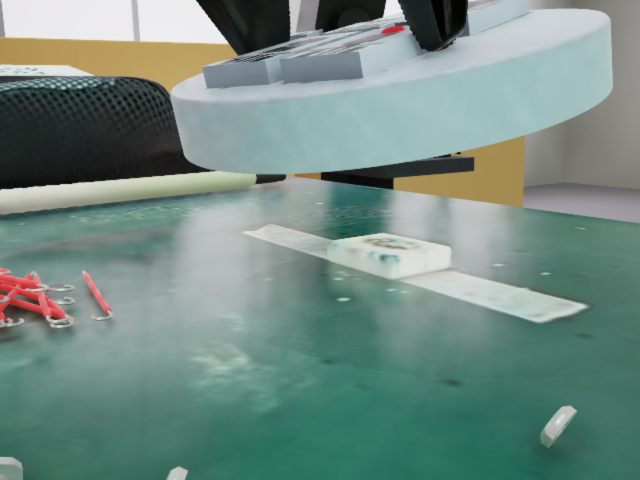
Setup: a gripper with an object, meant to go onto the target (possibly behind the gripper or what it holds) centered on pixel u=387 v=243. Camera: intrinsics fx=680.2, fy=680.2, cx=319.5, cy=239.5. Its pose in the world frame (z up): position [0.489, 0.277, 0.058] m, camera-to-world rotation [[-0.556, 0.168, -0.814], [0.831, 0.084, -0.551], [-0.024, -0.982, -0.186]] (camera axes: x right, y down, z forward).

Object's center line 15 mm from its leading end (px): (377, 48)
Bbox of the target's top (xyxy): [323, 231, 455, 257]
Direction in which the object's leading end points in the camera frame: [0.17, 0.92, 0.36]
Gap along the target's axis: 37.5 mm
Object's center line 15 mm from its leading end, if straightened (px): (385, 47)
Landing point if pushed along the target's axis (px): (386, 249)
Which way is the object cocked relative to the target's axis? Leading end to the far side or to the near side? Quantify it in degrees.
11.3° to the far side
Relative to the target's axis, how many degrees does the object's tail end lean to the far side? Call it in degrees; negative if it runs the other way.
-11.3
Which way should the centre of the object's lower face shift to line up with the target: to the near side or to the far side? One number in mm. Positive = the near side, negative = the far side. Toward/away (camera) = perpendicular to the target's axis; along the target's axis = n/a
-9.3
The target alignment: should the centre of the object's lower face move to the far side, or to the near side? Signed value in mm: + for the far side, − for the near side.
9.3
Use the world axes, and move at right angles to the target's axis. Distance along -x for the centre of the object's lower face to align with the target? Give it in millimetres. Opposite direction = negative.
8.3
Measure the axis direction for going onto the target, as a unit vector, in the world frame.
[0.00, 0.00, -1.00]
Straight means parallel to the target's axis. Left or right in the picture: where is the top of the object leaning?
Left
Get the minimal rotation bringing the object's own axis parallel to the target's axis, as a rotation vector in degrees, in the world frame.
[-1, -14, 0]
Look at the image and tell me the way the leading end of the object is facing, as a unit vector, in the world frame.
[-0.23, 0.02, -0.97]
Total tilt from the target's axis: 13.7°
